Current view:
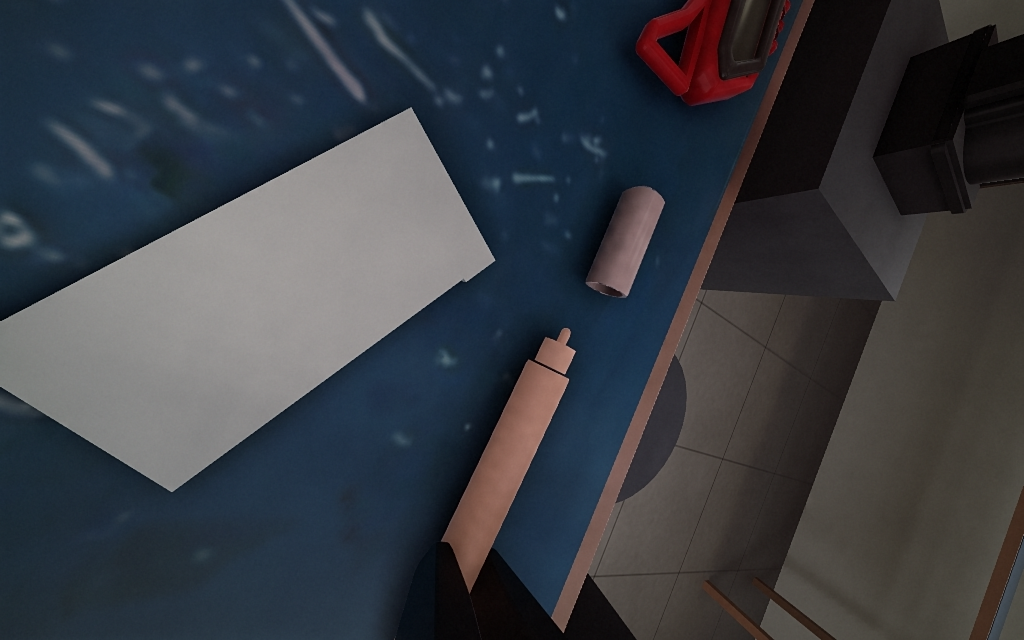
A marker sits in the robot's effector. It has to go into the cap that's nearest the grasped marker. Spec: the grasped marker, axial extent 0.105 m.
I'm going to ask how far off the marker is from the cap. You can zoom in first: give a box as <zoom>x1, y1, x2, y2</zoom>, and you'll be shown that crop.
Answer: <zoom>500, 240, 710, 450</zoom>
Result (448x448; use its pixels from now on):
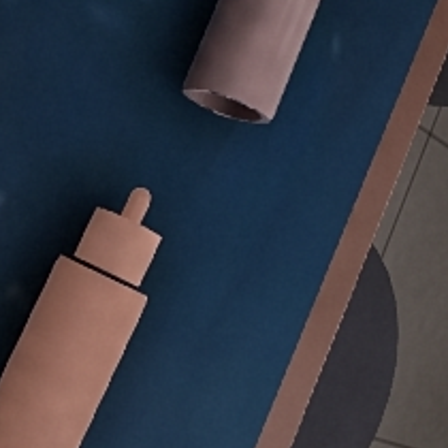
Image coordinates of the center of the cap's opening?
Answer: [225, 106]
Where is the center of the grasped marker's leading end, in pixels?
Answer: [144, 188]
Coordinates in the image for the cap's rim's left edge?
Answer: [190, 93]
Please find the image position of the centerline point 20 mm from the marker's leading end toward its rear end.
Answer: [76, 332]
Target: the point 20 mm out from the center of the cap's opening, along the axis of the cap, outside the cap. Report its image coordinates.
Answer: [168, 246]
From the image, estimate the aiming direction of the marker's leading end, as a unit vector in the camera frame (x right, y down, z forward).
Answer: [0.44, -0.89, 0.09]
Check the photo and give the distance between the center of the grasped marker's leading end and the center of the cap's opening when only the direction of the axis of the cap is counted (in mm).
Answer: 14.5
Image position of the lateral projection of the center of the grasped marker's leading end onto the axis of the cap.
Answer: [184, 207]
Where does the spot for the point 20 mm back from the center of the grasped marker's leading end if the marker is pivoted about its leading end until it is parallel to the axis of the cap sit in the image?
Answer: [84, 334]
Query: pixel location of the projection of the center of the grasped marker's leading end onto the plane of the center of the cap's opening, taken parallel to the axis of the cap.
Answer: [187, 84]
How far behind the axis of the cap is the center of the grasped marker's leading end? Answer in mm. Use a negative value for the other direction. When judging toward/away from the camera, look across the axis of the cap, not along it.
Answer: -4.3
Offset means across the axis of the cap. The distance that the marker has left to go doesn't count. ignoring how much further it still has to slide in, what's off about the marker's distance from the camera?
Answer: it's too close
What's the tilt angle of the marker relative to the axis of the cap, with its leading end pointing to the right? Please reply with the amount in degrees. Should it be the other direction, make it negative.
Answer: 3
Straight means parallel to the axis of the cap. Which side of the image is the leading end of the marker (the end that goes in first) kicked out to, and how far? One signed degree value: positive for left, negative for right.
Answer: -3°
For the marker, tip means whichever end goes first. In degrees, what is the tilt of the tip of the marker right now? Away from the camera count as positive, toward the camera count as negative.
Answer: +4°
